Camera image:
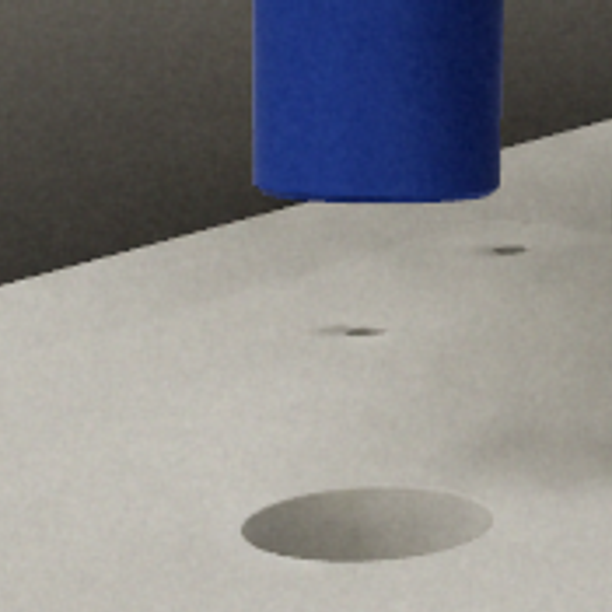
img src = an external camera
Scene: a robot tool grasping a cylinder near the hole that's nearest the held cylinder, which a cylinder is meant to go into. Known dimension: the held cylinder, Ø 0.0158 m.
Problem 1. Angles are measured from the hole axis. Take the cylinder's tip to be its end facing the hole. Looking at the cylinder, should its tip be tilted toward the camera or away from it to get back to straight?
away
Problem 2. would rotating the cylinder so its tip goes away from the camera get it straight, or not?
yes
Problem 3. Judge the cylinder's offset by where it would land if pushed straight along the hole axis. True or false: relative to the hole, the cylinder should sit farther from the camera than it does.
False
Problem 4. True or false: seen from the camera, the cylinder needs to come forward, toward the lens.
True
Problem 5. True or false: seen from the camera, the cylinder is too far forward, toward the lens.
False
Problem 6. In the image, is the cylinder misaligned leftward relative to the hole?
No
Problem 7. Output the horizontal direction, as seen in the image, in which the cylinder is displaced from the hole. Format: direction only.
right
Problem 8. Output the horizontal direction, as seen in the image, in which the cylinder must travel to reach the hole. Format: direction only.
left
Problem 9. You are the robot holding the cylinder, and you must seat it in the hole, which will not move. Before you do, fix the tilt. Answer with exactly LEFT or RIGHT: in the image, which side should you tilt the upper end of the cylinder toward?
LEFT
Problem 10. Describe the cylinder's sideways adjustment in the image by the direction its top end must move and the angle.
Left, 3°
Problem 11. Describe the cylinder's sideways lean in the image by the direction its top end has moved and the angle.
Right, 3°
